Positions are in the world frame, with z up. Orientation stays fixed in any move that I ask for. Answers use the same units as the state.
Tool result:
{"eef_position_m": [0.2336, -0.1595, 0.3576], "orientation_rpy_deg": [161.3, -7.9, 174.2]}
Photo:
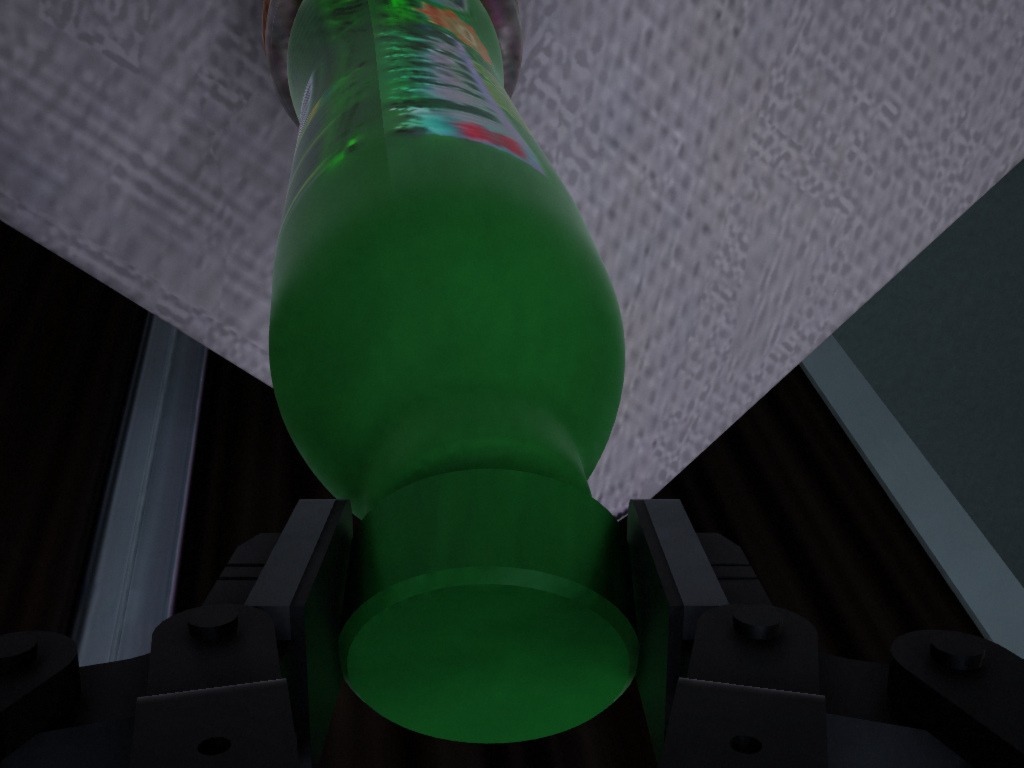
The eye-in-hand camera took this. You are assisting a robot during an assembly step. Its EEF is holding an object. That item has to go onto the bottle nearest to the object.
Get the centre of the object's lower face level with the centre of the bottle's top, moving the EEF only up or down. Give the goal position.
[0.2336, -0.1595, 0.3525]
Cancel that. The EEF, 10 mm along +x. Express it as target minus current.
[0.0100, 0.0000, 0.0000]
